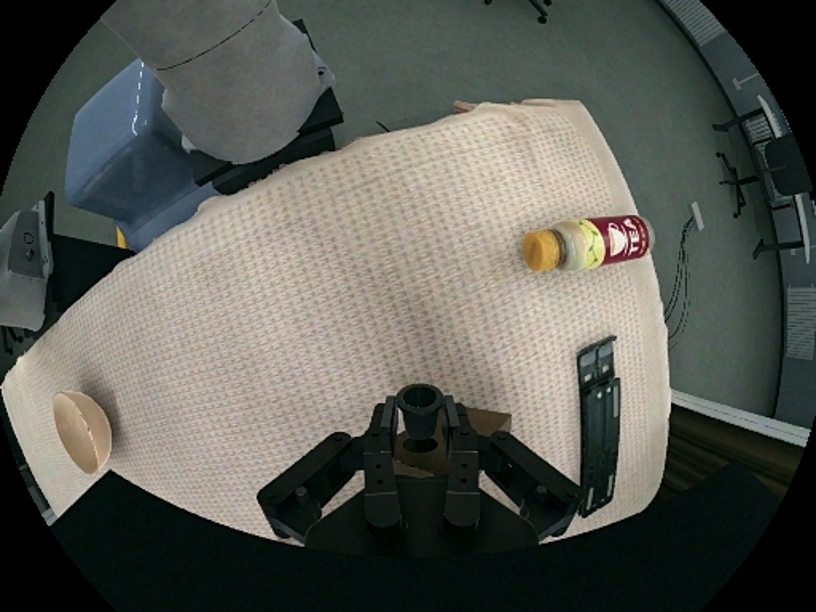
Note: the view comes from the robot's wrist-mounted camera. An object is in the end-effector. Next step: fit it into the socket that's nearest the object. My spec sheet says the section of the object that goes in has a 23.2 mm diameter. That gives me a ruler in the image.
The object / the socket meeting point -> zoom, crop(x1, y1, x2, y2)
crop(360, 350, 520, 510)
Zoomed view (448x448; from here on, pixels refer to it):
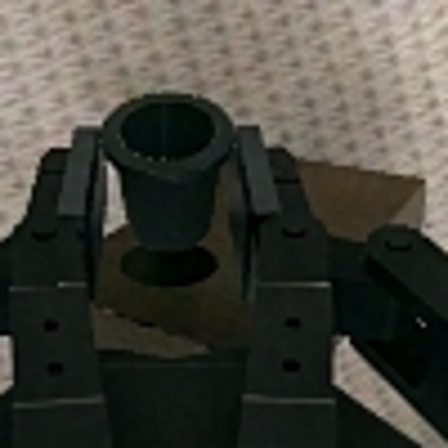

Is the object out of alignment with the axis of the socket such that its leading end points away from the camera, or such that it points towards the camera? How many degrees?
Away, 20°

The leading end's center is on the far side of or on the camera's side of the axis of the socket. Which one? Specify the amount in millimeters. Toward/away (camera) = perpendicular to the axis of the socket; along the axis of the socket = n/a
Hard to tell from this view: probably between 13.0 mm to the camera's side and 2.0 mm to the camera's side. I'd look again from closer, or from another side.
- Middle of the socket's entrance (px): (168, 263)
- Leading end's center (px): (169, 224)
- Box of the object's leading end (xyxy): [127, 196, 211, 254]
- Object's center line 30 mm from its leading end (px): (167, 130)
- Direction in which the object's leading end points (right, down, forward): [0.04, 0.93, 0.36]
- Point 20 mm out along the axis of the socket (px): (168, 193)
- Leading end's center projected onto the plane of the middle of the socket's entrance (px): (169, 274)
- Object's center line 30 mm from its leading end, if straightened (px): (169, 109)
